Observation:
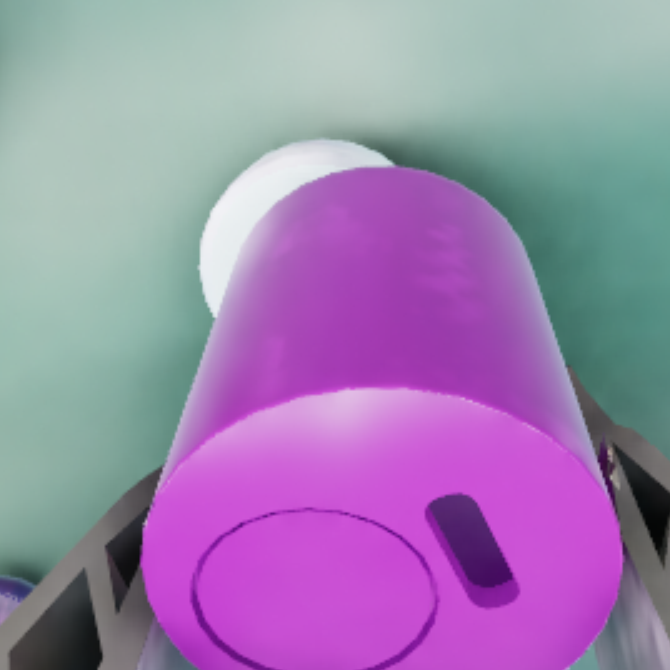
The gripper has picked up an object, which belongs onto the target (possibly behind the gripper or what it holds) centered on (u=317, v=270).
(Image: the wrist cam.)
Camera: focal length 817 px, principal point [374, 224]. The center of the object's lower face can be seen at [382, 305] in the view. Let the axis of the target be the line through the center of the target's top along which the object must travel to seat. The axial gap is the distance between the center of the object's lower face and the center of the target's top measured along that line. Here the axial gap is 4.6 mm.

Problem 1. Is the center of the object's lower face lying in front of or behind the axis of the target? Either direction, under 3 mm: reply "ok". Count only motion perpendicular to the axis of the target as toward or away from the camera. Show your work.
Leading end at [382, 305], target at [317, 270]
Gap along the axis ≈ 4.6 mm
Pushed straight on, it lands at [383, 288]
Its miss has a component of 6.2 px away from the viewer
Scale that way ≈ 9.97 px/mm
Offset = 6.2 / 9.97 = 0.6 mm
=> ok
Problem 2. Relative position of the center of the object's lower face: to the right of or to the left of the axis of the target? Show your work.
Leading end at [382, 305], target at [317, 270]
Gap along the axis ≈ 4.6 mm
Pushed straight on, it lands at [383, 288]
Its miss has a component of 67.7 px to the right
Scale that way ≈ 10.49 px/mm
Offset = 67.7 / 10.49 = 6.5 mm
=> right
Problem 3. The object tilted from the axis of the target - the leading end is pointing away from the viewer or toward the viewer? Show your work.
If it were straight, the object would be seen about 20° from end-on
It's seen about 31° from end-on
Its back end leans 31 - 20 = 11° away from the viewer, so its leading end points toward the viewer
=> toward
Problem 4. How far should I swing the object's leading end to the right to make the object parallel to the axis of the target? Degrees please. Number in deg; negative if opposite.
3
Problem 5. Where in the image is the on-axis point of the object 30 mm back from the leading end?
[381, 581]
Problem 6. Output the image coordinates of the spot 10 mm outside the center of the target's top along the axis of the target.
[306, 306]
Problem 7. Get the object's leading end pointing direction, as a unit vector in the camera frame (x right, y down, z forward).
[0.01, -0.43, 0.90]
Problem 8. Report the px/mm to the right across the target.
10.5
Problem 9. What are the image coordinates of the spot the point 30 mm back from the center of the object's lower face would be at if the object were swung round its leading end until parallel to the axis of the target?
[370, 495]
